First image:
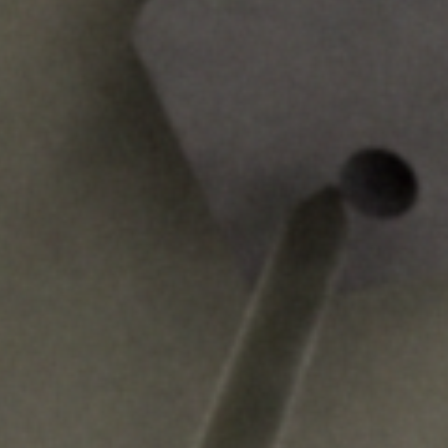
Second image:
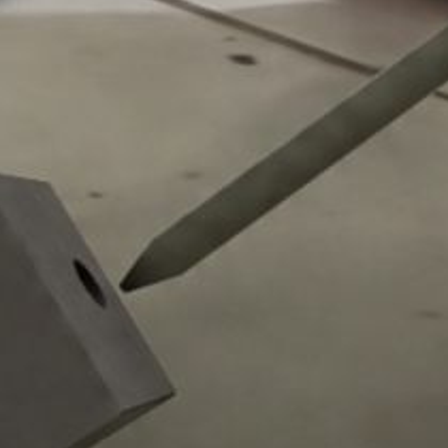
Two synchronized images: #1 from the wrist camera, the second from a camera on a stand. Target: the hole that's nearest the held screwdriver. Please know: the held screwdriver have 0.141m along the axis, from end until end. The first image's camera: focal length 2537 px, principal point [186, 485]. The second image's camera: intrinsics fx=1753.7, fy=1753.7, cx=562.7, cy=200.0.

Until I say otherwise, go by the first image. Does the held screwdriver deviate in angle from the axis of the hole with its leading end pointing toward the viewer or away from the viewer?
Away
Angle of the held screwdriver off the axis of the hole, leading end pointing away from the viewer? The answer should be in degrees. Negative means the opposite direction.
4
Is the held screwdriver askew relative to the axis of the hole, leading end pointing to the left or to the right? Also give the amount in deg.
2 degrees left
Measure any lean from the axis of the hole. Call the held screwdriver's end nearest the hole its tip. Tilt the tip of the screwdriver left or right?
Right
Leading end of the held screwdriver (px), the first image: [331, 190]
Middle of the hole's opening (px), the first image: [378, 184]
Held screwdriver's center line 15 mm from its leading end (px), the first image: [293, 293]
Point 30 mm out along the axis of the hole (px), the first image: [277, 414]
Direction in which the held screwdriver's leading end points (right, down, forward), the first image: [0.23, -0.58, 0.78]
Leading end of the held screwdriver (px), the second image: [122, 289]
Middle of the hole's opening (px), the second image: [90, 283]
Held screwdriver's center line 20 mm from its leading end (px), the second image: [276, 177]
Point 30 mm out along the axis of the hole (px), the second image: [331, 136]
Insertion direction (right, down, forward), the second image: [-0.85, 0.52, -0.03]
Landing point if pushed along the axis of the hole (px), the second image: [97, 304]
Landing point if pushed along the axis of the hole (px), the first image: [340, 170]
